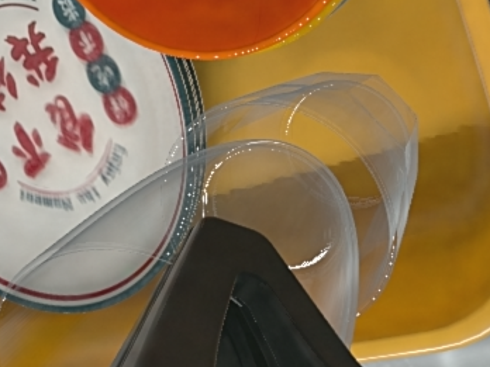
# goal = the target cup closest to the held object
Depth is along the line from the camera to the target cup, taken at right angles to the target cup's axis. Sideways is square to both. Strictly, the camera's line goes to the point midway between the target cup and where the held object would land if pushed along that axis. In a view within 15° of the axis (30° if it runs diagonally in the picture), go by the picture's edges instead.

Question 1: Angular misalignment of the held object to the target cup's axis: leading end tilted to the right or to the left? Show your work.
Leading end at (275, 209)
10 mm back along its center line: (264, 225)
If it were straight, that would be at (261, 222)
The difference has a component of 3.7 px to the right
At about 3.43 px/mm, that's 3.7 / 3.43 = 1.1 mm
Its back end leans asin(1.1 / 10) = 6° that way, so its leading end points to the left
So: Left
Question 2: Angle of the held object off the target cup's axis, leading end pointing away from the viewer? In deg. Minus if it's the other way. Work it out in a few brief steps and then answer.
Leading end at (275, 209)
10 mm back along its center line: (264, 225)
If it were straight, that would be at (261, 222)
The difference has a component of 0.1 px away from the viewer
At about 2.83 px/mm, that's 0.1 / 2.83 = 0.0 mm
Its back end leans asin(0.0 / 10) = 0° that way
So: 0
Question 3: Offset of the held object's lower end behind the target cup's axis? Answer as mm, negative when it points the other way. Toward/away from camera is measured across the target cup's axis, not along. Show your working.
Leading end at (275, 209), target cup at (270, 221)
Gap along the axis ≈ 10.9 mm
Pushed straight in, it lands at (288, 195)
Its miss has a component of 30.9 px toward the viewer
Scale that way ≈ 2.61 px/mm
Offset = 30.9 / 2.61 = 11.8 mm
So: -11.8
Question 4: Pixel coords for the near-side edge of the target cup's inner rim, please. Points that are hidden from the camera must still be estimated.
(347, 143)
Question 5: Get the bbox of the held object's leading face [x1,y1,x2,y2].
[204, 138, 350, 275]
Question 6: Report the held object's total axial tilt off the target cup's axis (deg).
6 degrees
